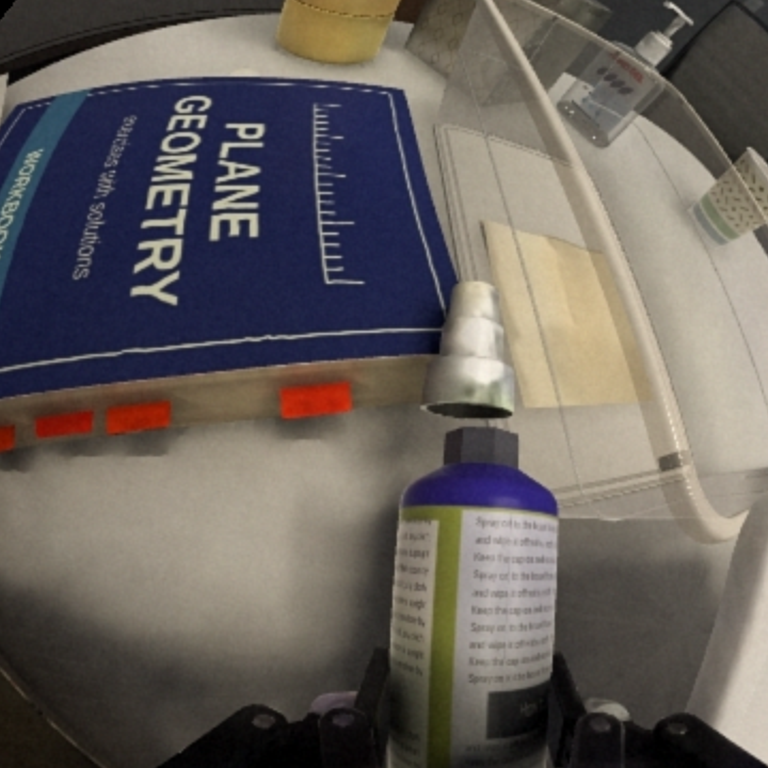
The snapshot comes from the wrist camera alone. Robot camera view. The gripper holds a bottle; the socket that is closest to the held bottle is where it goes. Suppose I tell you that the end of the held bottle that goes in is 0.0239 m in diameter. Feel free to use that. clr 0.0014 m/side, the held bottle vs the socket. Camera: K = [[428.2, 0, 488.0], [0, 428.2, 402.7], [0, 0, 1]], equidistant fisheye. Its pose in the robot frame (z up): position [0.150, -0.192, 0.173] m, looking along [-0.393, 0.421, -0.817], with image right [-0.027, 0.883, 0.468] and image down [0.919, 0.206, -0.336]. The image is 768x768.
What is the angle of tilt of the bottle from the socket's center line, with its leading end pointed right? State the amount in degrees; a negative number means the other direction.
0
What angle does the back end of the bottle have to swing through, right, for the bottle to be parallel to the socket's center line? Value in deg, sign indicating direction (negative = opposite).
0
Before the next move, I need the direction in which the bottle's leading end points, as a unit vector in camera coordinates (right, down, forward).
[0.05, -0.93, 0.36]
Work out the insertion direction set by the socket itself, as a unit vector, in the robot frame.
[-0.98, -0.06, 0.20]
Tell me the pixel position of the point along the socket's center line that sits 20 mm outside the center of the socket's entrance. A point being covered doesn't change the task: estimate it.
(462, 471)
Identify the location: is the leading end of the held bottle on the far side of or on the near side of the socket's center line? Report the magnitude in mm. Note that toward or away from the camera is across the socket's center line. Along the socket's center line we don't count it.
Can't tell exactly from this view: somewhere between 1.0 mm to the near side and 16.0 mm to the far side. I'd look again from closer, or from another side.
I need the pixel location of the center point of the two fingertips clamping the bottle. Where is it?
(468, 671)
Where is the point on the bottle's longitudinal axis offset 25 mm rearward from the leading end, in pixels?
(479, 512)
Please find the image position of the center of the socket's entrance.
(466, 411)
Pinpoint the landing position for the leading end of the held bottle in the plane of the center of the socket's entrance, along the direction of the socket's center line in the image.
(484, 414)
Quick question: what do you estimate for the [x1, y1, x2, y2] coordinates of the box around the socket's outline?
[426, 403, 507, 418]
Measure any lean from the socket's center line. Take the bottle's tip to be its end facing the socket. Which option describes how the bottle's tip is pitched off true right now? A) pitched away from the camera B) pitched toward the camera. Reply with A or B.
A
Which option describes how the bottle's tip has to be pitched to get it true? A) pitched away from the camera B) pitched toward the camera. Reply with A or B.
B
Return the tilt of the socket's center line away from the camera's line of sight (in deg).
80
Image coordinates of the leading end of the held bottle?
(483, 438)
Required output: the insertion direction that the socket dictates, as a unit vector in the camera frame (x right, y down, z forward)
[0.06, -0.98, 0.20]
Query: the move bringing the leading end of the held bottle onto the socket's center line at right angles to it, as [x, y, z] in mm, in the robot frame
[0.3, -6.5, -0.4]
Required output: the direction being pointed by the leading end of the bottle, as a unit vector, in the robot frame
[-1.00, 0.00, 0.04]
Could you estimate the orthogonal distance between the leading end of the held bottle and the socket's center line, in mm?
6.5
